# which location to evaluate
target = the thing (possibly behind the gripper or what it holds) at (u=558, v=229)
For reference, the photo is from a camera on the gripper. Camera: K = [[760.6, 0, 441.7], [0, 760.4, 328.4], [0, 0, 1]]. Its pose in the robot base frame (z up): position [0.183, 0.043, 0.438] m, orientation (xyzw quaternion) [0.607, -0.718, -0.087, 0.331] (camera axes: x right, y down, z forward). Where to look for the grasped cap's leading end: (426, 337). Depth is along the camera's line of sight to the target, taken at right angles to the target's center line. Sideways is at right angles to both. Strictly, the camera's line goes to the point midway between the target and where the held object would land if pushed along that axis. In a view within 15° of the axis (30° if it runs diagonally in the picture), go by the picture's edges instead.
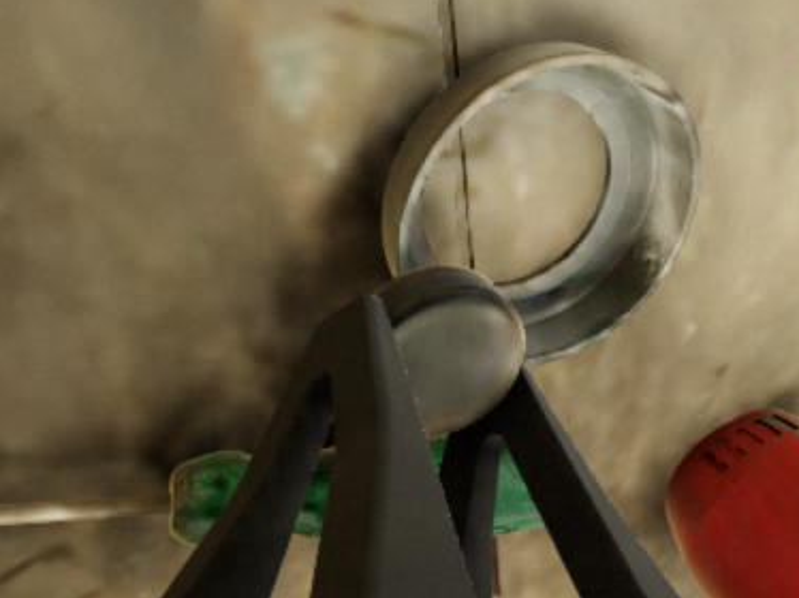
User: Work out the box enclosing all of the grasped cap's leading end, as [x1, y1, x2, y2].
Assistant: [343, 262, 503, 405]
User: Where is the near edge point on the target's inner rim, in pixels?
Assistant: (475, 113)
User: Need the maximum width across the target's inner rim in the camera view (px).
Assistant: 328 px
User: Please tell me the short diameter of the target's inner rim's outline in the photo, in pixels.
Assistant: 247 px
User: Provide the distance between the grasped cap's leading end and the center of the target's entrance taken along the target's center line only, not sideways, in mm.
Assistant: 1 mm
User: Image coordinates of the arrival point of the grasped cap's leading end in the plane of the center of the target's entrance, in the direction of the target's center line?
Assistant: (424, 335)
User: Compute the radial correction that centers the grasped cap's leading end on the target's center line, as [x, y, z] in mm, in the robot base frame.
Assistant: [15.8, -27.5, 0.0]
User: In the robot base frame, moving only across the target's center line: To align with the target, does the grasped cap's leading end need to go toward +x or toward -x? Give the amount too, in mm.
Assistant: +x, 16 mm
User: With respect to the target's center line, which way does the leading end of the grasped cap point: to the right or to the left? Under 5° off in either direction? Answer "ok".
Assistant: ok
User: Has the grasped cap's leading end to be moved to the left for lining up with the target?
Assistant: no
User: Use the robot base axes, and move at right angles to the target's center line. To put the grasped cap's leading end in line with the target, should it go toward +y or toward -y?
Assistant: -y
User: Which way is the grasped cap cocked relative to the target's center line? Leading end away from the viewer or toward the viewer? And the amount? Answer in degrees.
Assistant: away, 0.1°
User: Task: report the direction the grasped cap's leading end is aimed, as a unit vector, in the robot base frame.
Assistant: [0.00, -0.01, -1.00]
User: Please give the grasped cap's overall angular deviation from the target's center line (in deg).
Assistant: 0.6°
